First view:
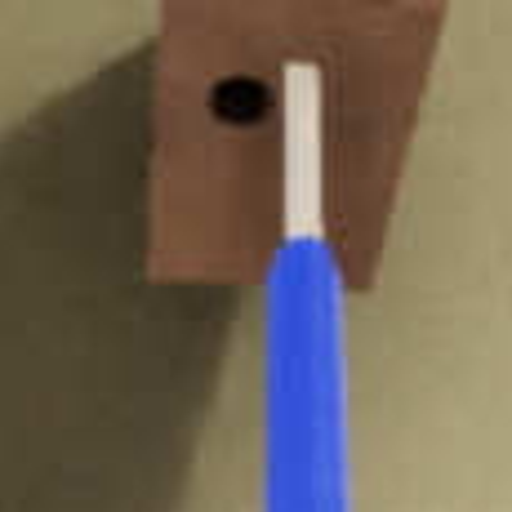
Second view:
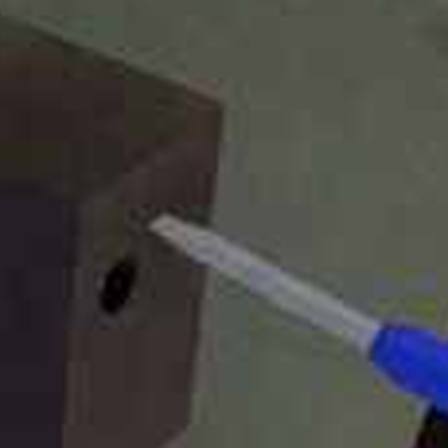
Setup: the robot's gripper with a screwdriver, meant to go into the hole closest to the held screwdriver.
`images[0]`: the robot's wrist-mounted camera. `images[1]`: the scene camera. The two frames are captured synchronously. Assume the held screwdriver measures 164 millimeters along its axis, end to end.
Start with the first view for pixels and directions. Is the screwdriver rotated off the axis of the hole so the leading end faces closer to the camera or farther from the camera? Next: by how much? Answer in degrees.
Closer, 6°
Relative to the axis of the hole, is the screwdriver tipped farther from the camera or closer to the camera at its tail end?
Farther
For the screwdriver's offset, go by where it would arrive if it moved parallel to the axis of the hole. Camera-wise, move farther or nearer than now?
Farther
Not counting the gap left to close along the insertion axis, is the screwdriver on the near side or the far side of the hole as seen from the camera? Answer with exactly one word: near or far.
near
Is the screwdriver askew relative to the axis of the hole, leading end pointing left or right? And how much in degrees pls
0°
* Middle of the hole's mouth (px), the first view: [240, 101]
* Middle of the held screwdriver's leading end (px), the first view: [301, 64]
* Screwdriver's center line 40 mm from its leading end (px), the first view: [305, 366]
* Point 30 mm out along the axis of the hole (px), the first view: [235, 290]
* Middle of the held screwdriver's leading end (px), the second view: [156, 220]
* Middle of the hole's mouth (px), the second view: [118, 286]
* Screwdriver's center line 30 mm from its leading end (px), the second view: [404, 354]
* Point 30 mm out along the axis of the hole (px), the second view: [371, 397]
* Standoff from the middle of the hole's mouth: 0.4 mm
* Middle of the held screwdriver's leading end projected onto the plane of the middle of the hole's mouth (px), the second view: [153, 218]
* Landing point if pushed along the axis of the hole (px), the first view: [301, 62]
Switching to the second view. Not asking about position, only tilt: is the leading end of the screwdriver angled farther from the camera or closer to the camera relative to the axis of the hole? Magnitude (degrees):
Closer, 4°
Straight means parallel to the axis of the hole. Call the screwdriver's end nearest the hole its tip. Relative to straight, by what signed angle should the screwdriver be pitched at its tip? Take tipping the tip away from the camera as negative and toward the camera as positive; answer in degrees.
-4°
